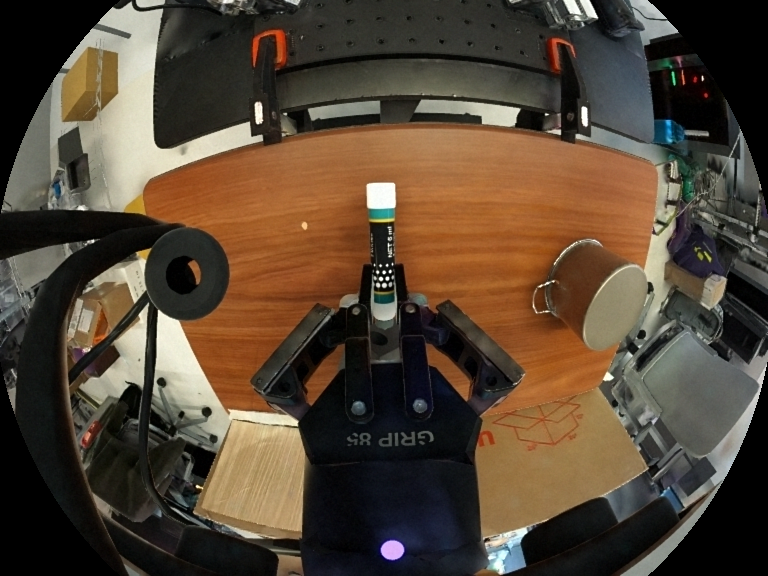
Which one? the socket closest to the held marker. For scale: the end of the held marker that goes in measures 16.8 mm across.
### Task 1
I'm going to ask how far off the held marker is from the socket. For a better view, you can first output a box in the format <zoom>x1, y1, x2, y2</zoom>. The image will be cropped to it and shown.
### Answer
<zoom>340, 250, 490, 400</zoom>
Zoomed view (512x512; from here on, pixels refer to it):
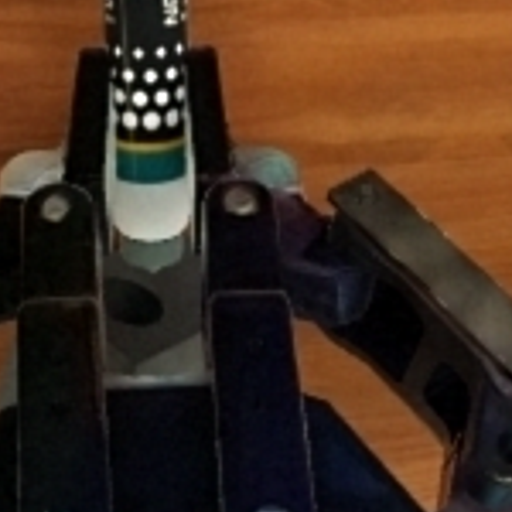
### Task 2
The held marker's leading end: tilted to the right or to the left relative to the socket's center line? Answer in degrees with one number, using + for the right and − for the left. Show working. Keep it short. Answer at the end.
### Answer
Leading end at (152, 270)
50 mm back along its center line: (146, 47)
If it were straight, that would be at (234, 66)
The difference has a component of 89.3 px to the left
At about 5.11 px/mm, that's 89.3 / 5.11 = 17.5 mm
Its back end leans asin(17.5 / 50) = 20° that way, so its leading end points to the right
=> 20
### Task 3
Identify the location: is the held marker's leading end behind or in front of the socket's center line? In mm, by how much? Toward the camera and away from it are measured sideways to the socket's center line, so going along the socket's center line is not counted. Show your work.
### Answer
Leading end at (152, 270), socket at (127, 301)
Gap along the axis ≈ 17.9 mm
Pushed straight in, it lands at (127, 332)
Its miss has a component of 29.2 px toward the viewer
Scale that way ≈ 2.45 px/mm
Offset = 29.2 / 2.45 = 11.9 mm
=> In front, 11.9 mm
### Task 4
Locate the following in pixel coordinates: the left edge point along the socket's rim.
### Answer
(92, 286)
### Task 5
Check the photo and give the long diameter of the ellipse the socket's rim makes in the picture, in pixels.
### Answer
77 px
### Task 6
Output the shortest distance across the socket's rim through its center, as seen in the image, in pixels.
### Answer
43 px
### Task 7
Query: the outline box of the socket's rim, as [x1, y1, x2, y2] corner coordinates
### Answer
[90, 277, 163, 326]
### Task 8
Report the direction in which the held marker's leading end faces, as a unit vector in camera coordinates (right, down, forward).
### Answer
[0.03, 0.94, 0.35]
